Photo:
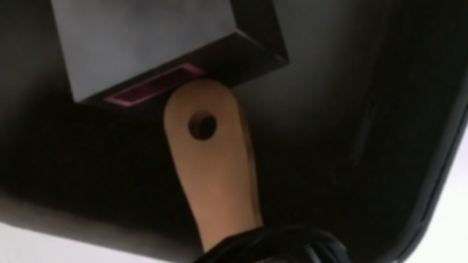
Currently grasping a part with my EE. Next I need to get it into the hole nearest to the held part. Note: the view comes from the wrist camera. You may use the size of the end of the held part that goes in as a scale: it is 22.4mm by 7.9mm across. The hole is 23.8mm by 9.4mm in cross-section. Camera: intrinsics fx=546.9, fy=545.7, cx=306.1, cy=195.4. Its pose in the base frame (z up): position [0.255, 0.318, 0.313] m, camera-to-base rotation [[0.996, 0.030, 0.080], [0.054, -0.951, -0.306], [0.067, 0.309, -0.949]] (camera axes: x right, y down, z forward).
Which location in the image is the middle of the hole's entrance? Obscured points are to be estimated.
(155, 86)
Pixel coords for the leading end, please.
(196, 83)
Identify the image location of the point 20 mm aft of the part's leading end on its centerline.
(212, 149)
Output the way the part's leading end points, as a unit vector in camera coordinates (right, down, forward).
[-0.26, -0.96, 0.13]
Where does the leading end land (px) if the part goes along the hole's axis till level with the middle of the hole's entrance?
(195, 79)
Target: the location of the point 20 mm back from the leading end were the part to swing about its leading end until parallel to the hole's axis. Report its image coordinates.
(213, 149)
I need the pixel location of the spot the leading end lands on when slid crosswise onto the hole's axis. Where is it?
(156, 90)
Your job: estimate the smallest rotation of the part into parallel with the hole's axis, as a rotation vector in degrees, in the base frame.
[1, 0, 0]
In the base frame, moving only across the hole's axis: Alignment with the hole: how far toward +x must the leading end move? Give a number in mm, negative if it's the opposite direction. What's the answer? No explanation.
-10.8
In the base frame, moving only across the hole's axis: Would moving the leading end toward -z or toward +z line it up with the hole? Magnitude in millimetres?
3.4 mm +z
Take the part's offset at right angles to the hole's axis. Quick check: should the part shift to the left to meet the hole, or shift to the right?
It should shift to the left.
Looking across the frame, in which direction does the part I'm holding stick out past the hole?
To the right.
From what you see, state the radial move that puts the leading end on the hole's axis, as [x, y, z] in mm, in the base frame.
[-10.8, -1.9, 3.4]
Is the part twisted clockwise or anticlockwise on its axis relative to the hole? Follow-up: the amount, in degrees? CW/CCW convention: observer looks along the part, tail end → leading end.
10° clockwise
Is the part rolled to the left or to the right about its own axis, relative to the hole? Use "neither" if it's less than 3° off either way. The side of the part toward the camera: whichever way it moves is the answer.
Right
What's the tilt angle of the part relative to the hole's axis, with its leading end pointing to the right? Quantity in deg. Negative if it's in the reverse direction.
0
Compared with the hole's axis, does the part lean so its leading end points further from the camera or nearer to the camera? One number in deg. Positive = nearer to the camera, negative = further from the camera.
-1
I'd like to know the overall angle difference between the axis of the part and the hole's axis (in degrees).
1
